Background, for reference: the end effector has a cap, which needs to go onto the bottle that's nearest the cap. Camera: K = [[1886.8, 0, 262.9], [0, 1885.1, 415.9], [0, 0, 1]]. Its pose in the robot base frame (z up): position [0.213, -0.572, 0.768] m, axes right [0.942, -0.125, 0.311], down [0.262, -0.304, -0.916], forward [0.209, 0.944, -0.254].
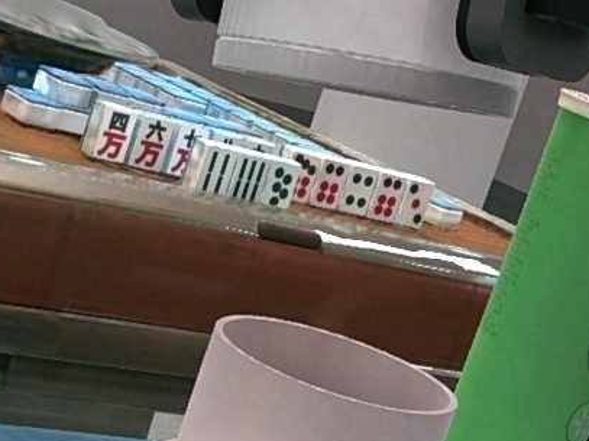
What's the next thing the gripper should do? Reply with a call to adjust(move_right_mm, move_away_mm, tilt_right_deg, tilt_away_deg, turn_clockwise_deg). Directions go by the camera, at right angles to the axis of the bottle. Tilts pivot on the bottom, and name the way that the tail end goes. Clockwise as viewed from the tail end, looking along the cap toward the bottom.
adjust(8.4, -6.9, 9, -6, 0)

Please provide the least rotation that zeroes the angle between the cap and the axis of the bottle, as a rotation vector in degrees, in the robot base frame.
[7, 7, 0]

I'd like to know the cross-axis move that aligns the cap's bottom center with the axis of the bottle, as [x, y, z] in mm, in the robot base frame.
[6.6, -8.6, 0.0]

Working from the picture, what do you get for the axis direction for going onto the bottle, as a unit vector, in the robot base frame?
[0.00, 0.00, -1.00]

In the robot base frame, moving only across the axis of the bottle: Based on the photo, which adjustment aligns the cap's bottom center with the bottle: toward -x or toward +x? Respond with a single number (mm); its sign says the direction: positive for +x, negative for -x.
+6.6

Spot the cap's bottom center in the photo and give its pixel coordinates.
(362, 93)

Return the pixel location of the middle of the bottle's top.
(337, 361)

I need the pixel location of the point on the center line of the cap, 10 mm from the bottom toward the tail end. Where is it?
(376, 17)

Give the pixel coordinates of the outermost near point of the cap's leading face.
(358, 88)

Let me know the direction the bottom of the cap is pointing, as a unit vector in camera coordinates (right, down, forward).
[-0.17, 0.97, 0.16]

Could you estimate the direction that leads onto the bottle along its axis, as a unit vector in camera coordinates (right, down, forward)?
[-0.31, 0.92, 0.25]

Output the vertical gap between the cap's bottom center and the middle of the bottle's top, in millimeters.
34.0 mm

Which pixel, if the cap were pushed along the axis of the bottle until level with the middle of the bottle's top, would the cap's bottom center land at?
(281, 331)

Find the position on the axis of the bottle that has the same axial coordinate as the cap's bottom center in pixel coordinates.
(421, 117)
